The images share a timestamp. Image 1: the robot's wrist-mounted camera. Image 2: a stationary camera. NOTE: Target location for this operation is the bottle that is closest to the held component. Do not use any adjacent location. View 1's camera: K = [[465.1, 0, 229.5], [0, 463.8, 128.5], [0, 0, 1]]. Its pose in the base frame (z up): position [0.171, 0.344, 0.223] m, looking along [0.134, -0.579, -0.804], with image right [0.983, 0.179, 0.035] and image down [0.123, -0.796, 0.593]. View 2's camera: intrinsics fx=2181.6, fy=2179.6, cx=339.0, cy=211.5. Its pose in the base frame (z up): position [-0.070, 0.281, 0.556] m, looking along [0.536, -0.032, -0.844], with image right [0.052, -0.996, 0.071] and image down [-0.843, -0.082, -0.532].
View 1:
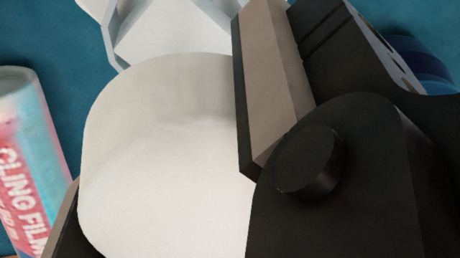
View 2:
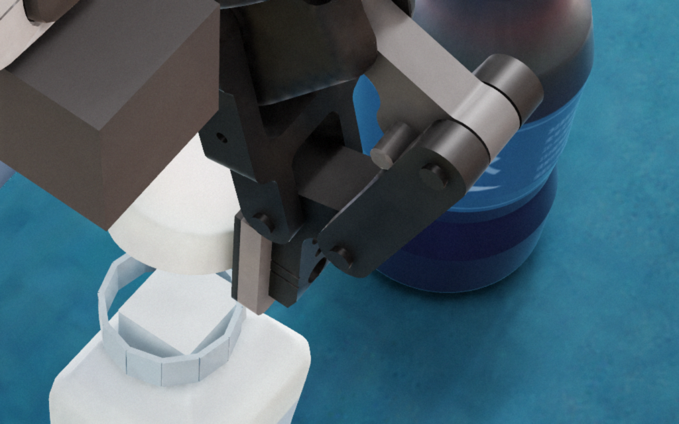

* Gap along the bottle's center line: 30.0 mm

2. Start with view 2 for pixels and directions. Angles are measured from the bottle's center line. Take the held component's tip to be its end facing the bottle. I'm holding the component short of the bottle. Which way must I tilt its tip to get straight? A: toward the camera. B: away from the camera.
B
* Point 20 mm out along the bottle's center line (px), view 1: (174,91)
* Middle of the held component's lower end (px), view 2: (188,211)
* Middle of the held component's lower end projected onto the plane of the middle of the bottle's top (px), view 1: (200,57)
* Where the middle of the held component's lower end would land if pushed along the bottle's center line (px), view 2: (187,282)
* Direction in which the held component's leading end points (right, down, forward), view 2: [-0.18, 0.63, 0.76]
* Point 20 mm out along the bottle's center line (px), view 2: (172,253)
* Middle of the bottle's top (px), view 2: (171,299)
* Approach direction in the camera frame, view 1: [-0.04, -0.59, 0.80]
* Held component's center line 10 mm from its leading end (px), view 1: (204,193)
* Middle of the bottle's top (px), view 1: (180,40)
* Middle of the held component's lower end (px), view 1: (198,144)

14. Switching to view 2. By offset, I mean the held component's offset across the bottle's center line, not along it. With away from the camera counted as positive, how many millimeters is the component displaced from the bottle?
4.5 mm

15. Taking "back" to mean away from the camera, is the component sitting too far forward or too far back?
too far back

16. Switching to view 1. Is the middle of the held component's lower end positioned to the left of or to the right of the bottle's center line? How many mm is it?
Right, 4.5 mm

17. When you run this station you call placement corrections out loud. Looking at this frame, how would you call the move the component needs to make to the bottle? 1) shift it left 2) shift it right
1
